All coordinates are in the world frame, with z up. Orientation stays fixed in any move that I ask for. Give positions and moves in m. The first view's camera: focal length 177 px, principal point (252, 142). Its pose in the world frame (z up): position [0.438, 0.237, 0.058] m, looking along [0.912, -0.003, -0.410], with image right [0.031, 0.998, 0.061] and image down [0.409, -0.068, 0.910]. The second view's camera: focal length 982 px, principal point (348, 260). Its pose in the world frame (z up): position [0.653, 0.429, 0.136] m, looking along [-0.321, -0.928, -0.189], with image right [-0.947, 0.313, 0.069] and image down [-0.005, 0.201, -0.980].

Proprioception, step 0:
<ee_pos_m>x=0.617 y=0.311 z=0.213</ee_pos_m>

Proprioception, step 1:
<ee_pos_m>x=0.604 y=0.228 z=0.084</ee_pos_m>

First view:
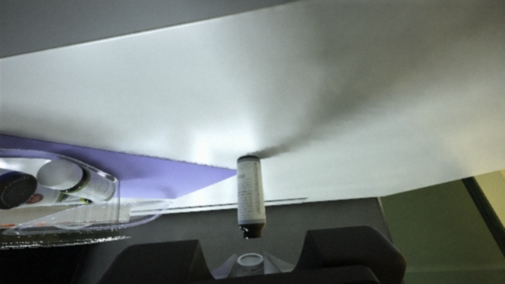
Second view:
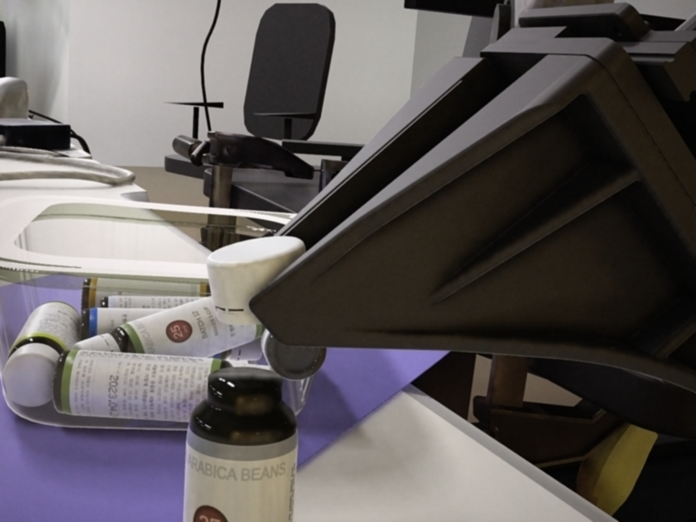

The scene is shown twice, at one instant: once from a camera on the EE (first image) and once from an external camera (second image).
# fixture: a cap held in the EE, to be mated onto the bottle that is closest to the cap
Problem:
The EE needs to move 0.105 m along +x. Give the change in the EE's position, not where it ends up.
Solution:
x=0.105 y=0.000 z=0.000

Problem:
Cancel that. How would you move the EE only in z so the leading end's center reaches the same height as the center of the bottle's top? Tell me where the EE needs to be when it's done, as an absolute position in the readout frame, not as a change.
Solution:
x=0.604 y=0.228 z=0.069

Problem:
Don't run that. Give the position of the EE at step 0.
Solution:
x=0.617 y=0.311 z=0.213
